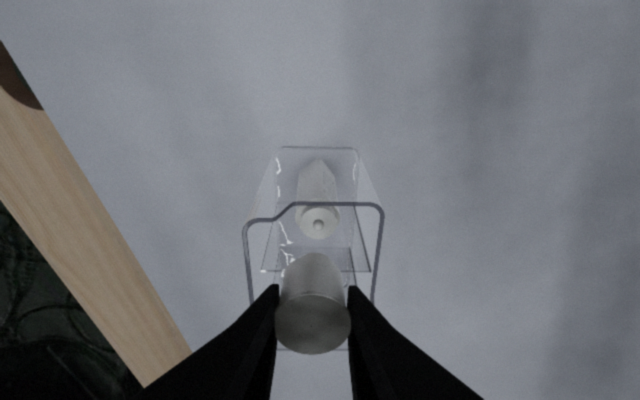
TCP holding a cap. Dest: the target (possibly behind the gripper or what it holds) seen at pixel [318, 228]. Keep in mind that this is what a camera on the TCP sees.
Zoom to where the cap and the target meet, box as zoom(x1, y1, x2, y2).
zoom(230, 220, 410, 400)
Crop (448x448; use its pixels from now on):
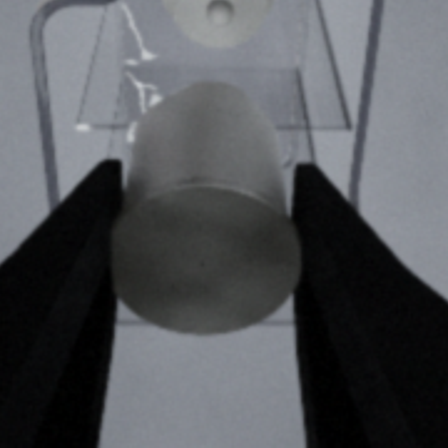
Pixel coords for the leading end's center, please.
(206, 142)
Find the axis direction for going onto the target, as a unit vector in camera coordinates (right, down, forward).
[-0.01, -0.45, 0.89]
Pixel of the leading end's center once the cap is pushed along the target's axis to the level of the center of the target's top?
(207, 33)
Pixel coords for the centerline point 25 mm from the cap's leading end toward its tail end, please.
(203, 257)
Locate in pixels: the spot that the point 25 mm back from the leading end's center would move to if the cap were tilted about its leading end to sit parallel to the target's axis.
(204, 266)
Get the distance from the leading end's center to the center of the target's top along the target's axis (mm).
33.1 mm
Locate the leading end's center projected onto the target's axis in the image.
(221, 127)
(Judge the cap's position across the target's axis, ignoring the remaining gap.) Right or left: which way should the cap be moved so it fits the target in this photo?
right
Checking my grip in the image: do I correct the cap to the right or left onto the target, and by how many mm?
Right, 2.5 mm
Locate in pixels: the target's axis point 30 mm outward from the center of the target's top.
(221, 115)
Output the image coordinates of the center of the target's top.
(219, 20)
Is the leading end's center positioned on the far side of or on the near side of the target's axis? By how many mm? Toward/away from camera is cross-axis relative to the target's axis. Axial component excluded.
far side, 3.2 mm
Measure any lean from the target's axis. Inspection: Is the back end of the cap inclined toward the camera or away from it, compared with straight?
The back end is inclined 3.8° toward the camera.
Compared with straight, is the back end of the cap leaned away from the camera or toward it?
Toward the camera
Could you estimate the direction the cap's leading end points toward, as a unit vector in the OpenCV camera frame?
[-0.01, -0.39, 0.92]
